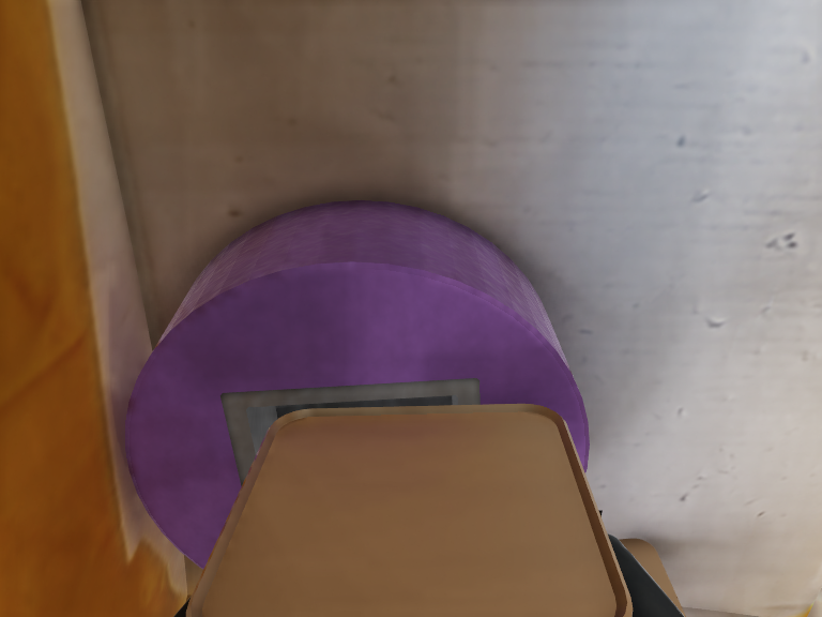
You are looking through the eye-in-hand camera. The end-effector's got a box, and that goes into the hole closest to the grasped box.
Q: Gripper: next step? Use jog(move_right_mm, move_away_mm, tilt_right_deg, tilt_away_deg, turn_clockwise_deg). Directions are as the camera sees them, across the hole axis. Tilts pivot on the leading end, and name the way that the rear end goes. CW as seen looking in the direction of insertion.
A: jog(-12.3, 23.8, 3, 8, 0)
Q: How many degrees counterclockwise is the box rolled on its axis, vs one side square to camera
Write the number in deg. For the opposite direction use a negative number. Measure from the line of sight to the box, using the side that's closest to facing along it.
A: 4
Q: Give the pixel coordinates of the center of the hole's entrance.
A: [360, 471]
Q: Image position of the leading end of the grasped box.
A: [421, 505]
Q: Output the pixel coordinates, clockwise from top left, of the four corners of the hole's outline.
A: [243, 407], [459, 395], [462, 527], [273, 538]
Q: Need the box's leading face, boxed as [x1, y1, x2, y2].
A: [287, 399, 547, 597]
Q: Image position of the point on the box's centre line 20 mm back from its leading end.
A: [418, 595]
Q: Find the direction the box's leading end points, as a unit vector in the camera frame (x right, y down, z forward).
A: [0.03, -0.35, 0.94]
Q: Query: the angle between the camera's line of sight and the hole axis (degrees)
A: 43 degrees
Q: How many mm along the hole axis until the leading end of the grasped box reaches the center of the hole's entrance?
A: 34 mm
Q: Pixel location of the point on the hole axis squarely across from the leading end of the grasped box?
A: [352, 596]
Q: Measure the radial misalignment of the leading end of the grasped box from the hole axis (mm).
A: 27 mm
